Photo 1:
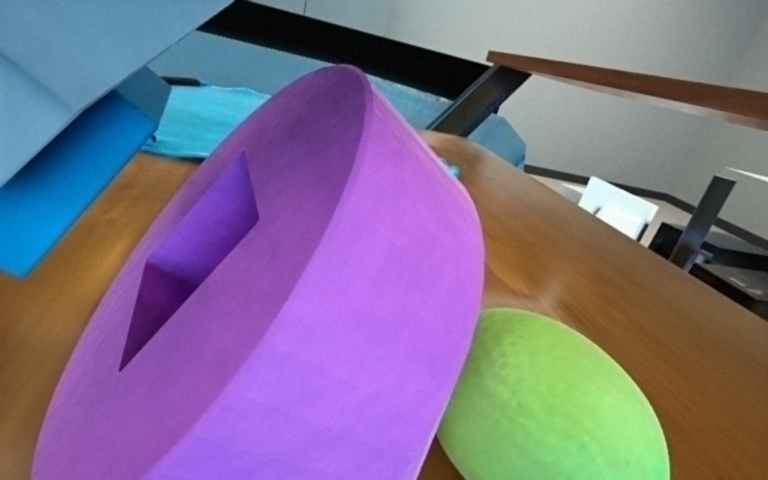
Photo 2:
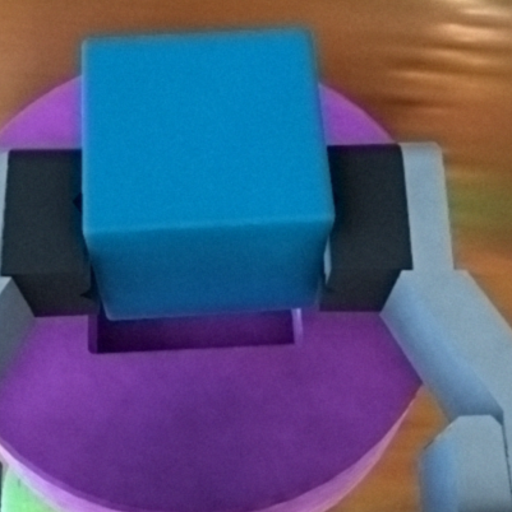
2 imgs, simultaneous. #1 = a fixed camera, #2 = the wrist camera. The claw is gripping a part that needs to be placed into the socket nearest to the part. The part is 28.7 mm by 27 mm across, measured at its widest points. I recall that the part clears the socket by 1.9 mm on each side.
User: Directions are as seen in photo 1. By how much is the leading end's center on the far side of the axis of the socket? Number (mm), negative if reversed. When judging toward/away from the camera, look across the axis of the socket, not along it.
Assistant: 0.8
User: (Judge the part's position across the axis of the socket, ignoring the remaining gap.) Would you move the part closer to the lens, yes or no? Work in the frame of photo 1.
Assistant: Yes
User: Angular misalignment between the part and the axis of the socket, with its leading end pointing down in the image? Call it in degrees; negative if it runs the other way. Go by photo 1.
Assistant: 1
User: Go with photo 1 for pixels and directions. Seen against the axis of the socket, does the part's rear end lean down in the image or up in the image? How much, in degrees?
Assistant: up, 1°
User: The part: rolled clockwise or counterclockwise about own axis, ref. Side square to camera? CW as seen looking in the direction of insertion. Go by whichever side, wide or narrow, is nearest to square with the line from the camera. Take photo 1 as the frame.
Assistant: clockwise
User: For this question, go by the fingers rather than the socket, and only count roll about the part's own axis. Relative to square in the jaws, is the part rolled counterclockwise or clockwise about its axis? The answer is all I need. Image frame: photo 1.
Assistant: counterclockwise
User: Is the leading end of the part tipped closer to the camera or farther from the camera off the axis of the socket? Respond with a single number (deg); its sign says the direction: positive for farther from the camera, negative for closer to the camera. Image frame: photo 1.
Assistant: 1
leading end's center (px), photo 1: (110, 169)
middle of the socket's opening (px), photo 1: (191, 244)
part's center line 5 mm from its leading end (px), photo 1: (76, 147)
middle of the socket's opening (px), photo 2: (192, 256)
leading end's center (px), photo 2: (206, 227)
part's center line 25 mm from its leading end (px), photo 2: (203, 138)
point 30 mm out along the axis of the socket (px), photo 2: (188, 159)
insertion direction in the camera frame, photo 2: [-0.02, 0.48, 0.88]
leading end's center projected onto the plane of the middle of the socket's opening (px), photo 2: (207, 272)
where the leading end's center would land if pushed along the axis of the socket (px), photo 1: (202, 226)
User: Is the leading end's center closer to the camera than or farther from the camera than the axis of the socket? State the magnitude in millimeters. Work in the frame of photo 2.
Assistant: closer, 2.9 mm
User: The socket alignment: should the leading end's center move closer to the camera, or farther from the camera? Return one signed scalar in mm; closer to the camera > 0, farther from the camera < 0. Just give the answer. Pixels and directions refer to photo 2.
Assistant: -2.9
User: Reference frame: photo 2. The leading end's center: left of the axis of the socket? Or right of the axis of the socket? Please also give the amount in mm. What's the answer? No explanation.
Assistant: right, 2.2 mm
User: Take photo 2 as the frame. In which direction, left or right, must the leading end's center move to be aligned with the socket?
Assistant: left
